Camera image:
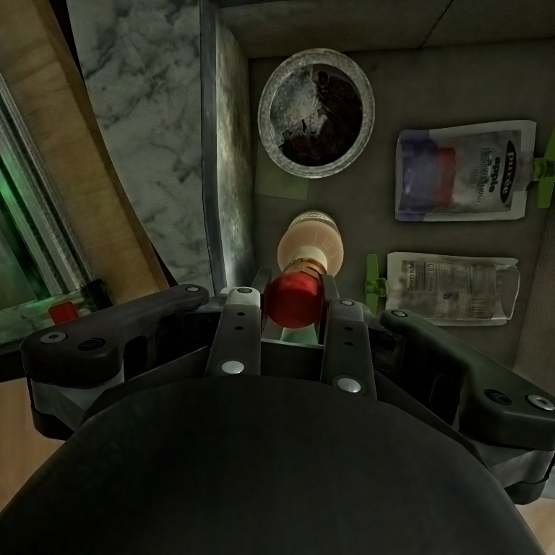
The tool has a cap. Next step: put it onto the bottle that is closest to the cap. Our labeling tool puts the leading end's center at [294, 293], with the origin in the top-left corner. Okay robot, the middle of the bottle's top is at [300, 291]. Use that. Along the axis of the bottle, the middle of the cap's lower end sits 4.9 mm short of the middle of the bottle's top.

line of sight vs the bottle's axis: 19.9 deg
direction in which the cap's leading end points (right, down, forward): [0.13, -0.51, 0.85]
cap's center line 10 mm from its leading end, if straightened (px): [292, 300]
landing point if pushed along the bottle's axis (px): [295, 290]

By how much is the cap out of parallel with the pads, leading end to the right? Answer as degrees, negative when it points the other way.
2.0

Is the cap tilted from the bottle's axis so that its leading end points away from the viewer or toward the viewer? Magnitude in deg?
13.3 deg toward
